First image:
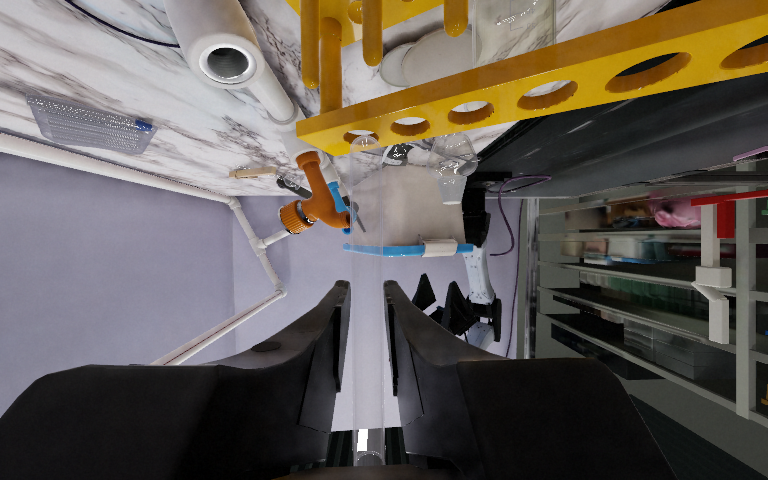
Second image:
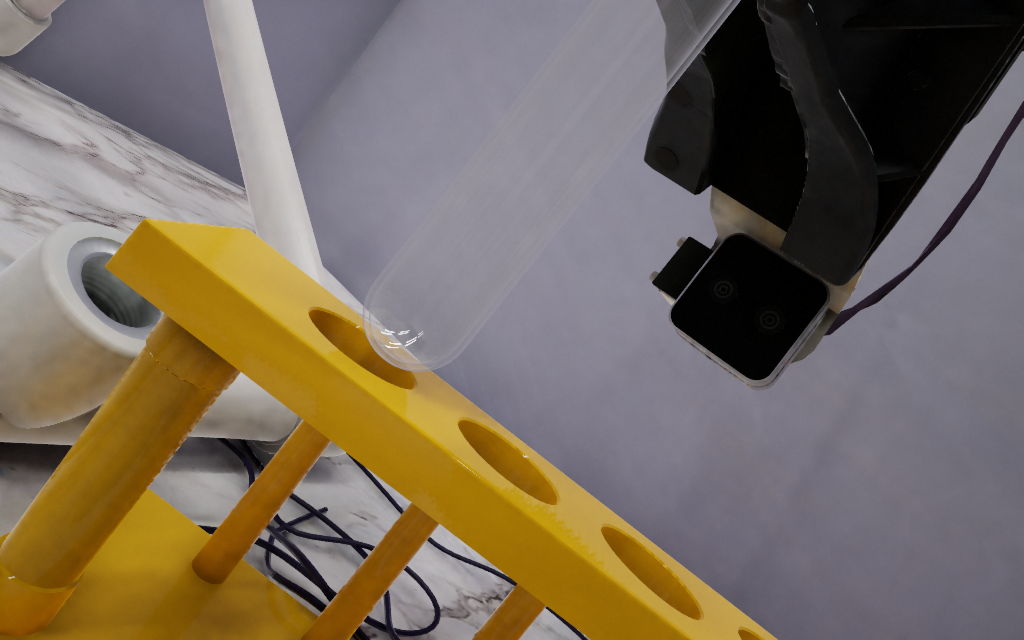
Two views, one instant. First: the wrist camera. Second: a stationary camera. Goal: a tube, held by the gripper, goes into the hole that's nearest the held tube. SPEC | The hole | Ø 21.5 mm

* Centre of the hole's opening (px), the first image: (361, 138)
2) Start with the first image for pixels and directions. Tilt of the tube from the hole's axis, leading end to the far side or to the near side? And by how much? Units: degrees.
0 degrees
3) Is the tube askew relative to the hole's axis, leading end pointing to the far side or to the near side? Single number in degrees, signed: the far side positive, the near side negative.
0
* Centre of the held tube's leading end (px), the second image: (385, 359)
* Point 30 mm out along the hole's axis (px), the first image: (361, 186)
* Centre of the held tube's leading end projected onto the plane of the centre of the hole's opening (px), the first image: (365, 136)
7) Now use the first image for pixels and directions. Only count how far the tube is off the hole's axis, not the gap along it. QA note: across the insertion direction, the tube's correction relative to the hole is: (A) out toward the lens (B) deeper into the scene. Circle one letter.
B
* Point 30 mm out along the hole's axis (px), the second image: (470, 210)
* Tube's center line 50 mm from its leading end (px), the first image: (366, 219)
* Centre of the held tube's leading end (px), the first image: (365, 136)
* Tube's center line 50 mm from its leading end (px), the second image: (563, 131)
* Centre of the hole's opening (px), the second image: (364, 347)
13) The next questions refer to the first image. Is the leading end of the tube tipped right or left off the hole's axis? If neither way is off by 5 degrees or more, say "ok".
ok
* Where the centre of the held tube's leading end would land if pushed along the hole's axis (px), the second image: (384, 360)
